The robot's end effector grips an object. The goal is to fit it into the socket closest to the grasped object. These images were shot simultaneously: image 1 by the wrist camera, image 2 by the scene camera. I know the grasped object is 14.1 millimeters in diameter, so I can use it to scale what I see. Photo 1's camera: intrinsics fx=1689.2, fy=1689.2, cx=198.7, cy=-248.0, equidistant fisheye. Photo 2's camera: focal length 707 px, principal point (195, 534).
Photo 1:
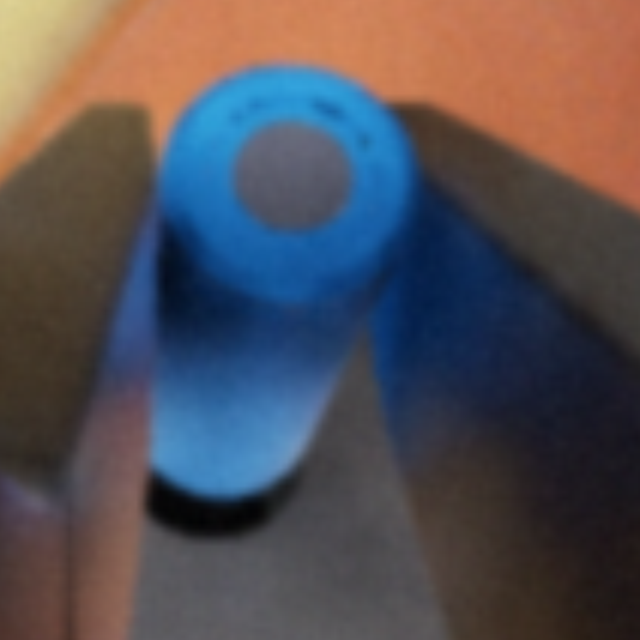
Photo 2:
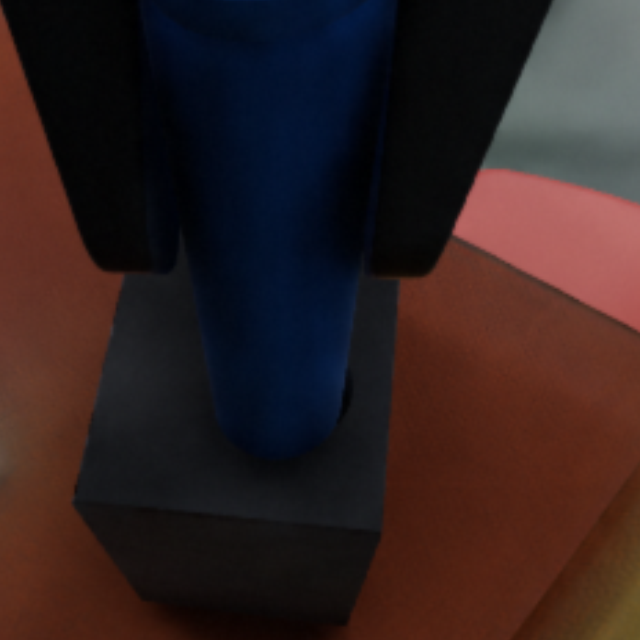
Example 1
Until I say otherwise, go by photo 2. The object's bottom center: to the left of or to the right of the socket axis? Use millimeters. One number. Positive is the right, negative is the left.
-1.1
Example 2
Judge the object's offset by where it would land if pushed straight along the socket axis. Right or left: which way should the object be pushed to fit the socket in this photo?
It should be pushed to the right.
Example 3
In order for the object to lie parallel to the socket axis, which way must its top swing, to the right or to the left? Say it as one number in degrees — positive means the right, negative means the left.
0
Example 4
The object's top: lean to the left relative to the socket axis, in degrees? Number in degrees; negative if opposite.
0
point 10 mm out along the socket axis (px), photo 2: (288, 334)
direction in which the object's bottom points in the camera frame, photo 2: [0.12, 0.34, 0.93]
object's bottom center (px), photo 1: (221, 415)
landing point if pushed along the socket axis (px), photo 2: (277, 407)
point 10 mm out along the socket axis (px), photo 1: (219, 417)
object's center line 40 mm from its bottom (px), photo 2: (270, 74)
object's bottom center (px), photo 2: (277, 406)
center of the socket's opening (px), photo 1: (210, 449)
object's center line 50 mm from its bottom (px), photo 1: (293, 173)
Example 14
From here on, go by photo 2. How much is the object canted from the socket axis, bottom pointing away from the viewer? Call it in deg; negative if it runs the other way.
0
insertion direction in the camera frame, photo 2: [0.11, 0.34, 0.93]
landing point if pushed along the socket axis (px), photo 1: (220, 415)
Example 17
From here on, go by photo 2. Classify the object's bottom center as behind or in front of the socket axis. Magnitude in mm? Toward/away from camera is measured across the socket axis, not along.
in front, 2.7 mm
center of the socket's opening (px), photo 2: (287, 386)
